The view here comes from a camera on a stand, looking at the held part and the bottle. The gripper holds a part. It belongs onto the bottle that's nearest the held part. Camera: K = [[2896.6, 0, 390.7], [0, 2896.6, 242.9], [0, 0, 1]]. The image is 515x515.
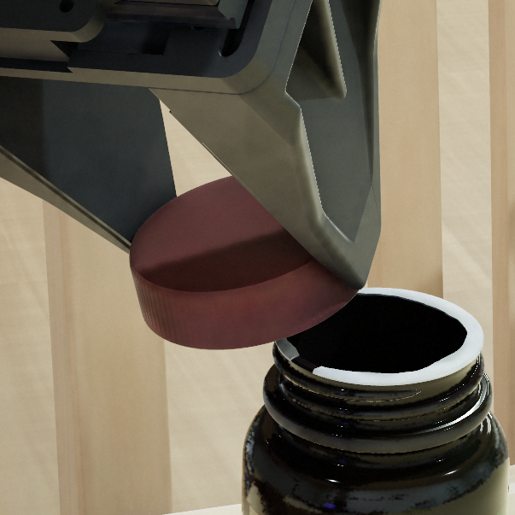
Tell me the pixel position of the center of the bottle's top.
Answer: (379, 332)
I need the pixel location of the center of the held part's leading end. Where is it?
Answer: (255, 283)
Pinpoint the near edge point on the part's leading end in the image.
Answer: (255, 346)
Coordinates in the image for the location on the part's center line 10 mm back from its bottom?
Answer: (242, 235)
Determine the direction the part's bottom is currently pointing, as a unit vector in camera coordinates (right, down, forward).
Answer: [0.20, 0.84, 0.50]
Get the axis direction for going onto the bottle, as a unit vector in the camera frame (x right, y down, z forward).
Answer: [-0.02, 0.90, 0.43]
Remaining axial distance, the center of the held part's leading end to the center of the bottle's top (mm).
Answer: 5.2 mm
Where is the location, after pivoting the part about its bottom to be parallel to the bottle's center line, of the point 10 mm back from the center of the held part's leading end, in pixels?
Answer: (255, 231)
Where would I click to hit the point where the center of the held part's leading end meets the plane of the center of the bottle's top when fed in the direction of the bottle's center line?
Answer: (255, 310)
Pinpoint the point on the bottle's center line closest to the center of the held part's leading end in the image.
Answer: (379, 305)
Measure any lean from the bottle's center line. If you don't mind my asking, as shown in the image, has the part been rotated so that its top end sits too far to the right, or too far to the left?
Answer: Its top end sits 13° too far to the left.
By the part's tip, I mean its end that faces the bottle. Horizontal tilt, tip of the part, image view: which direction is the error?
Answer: Right
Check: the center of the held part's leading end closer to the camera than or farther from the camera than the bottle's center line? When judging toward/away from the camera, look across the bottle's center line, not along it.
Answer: farther
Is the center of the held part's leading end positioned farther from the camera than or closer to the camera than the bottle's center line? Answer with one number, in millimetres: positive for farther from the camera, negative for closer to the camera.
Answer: 7.7
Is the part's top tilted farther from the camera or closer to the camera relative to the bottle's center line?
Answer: closer
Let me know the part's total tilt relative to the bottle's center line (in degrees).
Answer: 14
